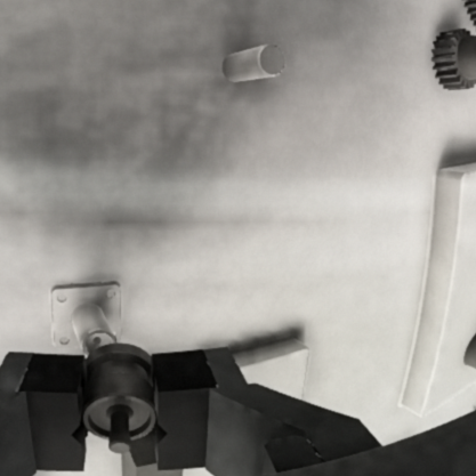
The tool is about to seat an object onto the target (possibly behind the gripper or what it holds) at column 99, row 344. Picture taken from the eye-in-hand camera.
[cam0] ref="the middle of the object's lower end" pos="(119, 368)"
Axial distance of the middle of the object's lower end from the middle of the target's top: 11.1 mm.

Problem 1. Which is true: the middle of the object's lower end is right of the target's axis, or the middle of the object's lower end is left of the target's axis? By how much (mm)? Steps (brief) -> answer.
Leading end at (119, 368), target at (99, 344)
Gap along the axis ≈ 11.1 mm
Pushed straight on, it lands at (107, 344)
Its miss has a component of 7.6 px right
Scale that way ≈ 4.41 px/mm
Offset = 7.6 / 4.41 = 1.7 mm
Answer: right, 1.7 mm
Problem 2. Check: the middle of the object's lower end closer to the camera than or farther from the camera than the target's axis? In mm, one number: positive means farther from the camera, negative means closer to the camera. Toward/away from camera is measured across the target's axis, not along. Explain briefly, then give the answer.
Leading end at (119, 368), target at (99, 344)
Gap along the axis ≈ 11.1 mm
Pushed straight on, it lands at (107, 344)
Its miss has a component of 2.9 px farther from the camera
Scale that way ≈ 3.68 px/mm
Offset = 2.9 / 3.68 = 0.8 mm
Answer: 0.8
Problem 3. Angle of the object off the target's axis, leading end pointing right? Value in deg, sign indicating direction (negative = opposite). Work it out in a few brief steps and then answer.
Leading end at (119, 368)
20 mm back along its center line: (119, 439)
If it were straight, that would be at (147, 425)
The difference has a component of 31.3 px left
At about 5.94 px/mm, that's 31.3 / 5.94 = 5.3 mm
Its back end leans asin(5.3 / 20) = 15° that way, so its leading end points right
Answer: 15
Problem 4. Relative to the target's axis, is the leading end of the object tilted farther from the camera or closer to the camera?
closer
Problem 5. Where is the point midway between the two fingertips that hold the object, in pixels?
(119, 380)
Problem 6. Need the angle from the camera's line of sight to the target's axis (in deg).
31°
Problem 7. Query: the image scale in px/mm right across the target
4.4
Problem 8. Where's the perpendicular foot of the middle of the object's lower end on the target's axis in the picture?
(110, 369)
